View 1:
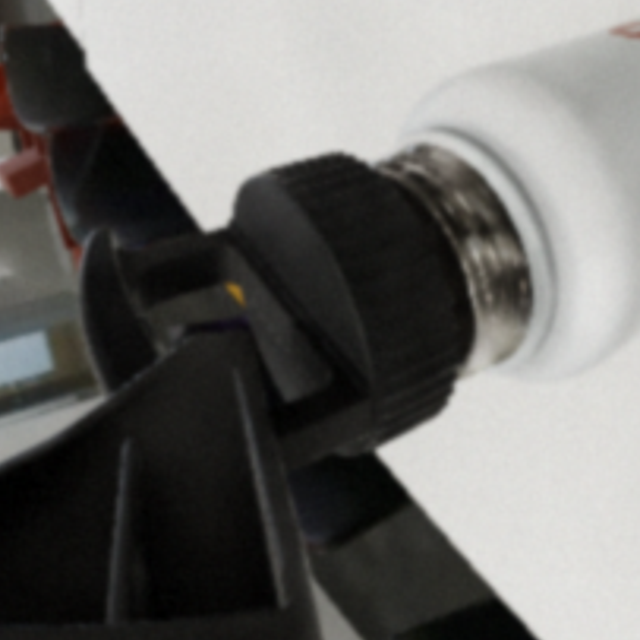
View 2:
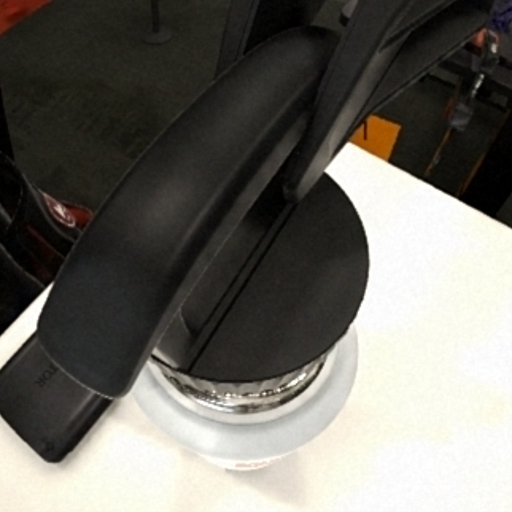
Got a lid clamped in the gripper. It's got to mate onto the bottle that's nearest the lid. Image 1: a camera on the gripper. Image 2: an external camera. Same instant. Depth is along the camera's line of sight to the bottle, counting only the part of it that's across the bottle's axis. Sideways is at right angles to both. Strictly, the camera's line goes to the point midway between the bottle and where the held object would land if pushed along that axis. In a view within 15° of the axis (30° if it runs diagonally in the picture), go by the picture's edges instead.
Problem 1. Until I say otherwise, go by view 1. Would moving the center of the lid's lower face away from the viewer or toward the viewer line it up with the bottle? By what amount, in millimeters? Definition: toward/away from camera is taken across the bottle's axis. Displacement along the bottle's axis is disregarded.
4.7 mm away
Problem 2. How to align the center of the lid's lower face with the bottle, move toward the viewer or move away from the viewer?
Away
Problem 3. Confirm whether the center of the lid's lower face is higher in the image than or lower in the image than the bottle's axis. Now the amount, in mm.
0.4 mm higher
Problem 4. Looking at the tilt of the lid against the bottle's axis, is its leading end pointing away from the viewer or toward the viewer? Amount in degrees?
2° toward
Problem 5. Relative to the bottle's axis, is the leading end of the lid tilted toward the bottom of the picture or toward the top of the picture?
Down
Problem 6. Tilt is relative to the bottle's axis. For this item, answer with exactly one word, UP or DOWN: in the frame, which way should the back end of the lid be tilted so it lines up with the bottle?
DOWN
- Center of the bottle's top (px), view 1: (399, 279)
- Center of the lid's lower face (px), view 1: (371, 289)
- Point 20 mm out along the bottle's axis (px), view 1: (331, 308)
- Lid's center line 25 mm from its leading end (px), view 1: (277, 325)
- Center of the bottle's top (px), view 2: (239, 305)
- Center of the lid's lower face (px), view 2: (234, 277)
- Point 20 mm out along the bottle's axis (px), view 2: (240, 277)
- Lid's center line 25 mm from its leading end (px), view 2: (232, 235)
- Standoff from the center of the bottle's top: 10.7 mm
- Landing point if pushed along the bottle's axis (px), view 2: (233, 292)
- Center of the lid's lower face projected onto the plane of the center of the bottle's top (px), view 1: (407, 273)
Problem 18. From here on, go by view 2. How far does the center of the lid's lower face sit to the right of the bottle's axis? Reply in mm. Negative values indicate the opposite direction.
-1.7
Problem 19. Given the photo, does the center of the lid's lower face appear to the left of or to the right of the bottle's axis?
Left
